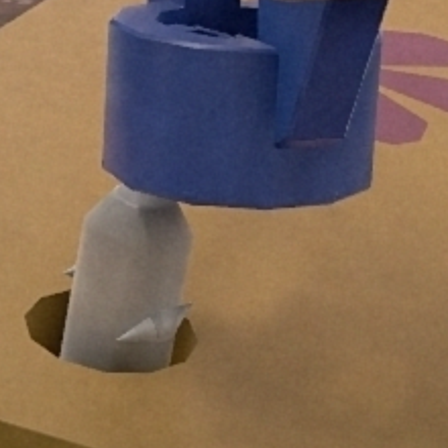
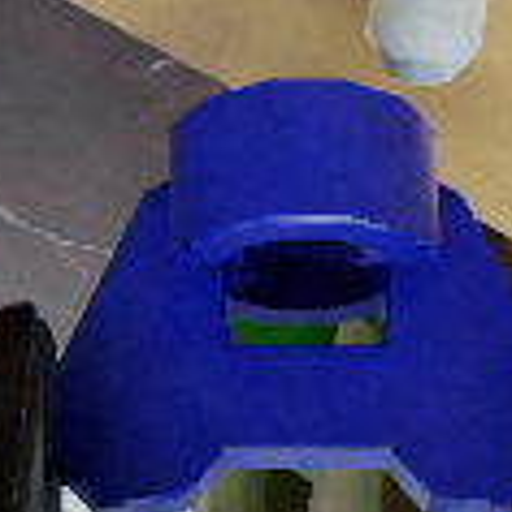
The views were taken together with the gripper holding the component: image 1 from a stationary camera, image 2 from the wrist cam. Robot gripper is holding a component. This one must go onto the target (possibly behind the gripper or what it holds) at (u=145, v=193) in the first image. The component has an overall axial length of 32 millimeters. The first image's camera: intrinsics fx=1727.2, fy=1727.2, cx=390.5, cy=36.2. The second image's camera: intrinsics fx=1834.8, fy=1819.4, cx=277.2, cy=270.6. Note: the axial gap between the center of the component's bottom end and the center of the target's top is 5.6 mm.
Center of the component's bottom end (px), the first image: [239, 174]
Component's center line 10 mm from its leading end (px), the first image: [246, 51]
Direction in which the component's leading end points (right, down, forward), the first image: [-0.07, 0.98, 0.18]
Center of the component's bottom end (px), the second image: [301, 138]
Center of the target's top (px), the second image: [417, 73]
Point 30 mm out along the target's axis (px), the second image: [363, 427]
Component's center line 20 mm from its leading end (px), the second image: [305, 367]
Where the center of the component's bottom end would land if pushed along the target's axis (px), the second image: [311, 77]
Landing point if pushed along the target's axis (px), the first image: [226, 237]

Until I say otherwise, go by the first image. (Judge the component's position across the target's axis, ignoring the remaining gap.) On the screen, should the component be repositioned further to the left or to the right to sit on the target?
It should be repositioned further to the left.

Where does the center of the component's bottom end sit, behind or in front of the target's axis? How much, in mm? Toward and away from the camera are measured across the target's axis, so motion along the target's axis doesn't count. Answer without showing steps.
5.8 mm in front

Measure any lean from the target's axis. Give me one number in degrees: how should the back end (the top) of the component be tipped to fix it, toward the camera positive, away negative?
+7°

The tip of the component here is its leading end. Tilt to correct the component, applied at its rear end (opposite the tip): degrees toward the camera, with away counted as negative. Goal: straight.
7°

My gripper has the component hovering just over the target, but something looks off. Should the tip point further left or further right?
Further left.

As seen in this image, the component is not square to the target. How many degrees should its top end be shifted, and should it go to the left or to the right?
7 degrees, to the right
